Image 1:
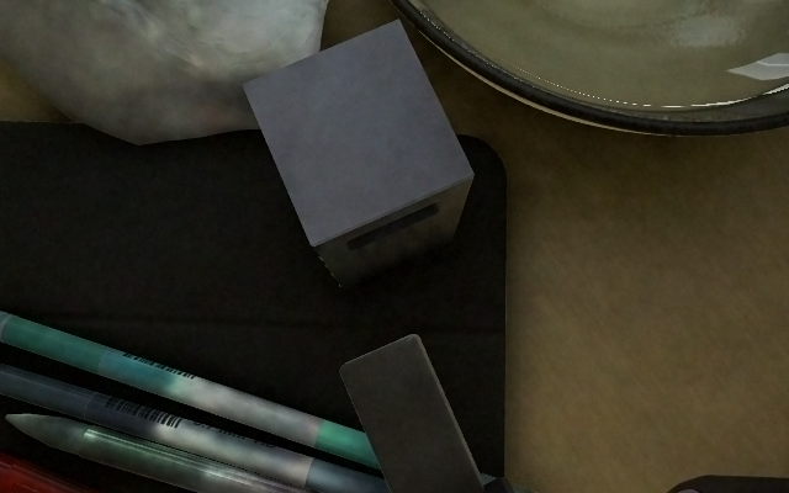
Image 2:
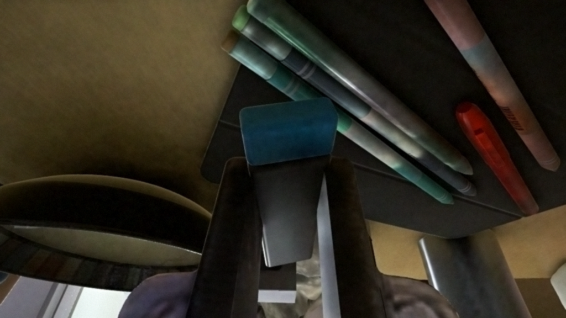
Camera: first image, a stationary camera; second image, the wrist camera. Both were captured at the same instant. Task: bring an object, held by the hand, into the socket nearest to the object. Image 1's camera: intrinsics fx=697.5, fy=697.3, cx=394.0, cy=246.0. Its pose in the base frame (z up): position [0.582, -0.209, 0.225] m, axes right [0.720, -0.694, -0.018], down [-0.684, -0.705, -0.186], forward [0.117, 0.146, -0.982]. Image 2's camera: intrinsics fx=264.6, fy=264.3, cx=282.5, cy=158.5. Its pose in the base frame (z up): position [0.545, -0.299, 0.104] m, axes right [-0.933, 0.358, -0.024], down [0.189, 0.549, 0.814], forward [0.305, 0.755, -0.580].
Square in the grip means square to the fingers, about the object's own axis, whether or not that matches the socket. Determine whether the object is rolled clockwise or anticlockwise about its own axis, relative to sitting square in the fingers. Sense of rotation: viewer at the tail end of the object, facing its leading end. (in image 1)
anticlockwise
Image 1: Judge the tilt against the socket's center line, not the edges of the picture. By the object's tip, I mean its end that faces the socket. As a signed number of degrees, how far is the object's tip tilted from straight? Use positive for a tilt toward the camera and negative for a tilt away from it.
+5°
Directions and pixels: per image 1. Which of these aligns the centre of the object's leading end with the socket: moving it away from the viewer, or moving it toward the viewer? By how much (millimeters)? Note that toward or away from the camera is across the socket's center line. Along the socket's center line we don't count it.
away, 6 mm
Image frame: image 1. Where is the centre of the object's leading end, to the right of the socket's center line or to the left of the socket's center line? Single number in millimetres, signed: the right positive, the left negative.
-14
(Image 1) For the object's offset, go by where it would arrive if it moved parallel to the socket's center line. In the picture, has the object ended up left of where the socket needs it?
Yes
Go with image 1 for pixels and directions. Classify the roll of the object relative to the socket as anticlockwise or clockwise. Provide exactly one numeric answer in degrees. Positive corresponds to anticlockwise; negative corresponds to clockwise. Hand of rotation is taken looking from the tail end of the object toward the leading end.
13
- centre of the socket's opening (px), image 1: (394, 226)
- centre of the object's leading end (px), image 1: (377, 349)
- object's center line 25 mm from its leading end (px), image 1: (425, 459)
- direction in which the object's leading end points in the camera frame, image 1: [-0.40, -0.91, 0.09]
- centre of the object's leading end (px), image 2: (287, 255)
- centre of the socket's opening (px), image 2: (257, 256)
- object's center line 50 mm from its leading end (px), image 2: (288, 179)
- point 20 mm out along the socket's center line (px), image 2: (253, 242)
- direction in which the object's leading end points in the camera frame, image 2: [0.01, 0.65, 0.76]
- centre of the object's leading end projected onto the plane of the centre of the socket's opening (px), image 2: (288, 270)
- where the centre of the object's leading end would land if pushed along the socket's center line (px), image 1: (333, 247)
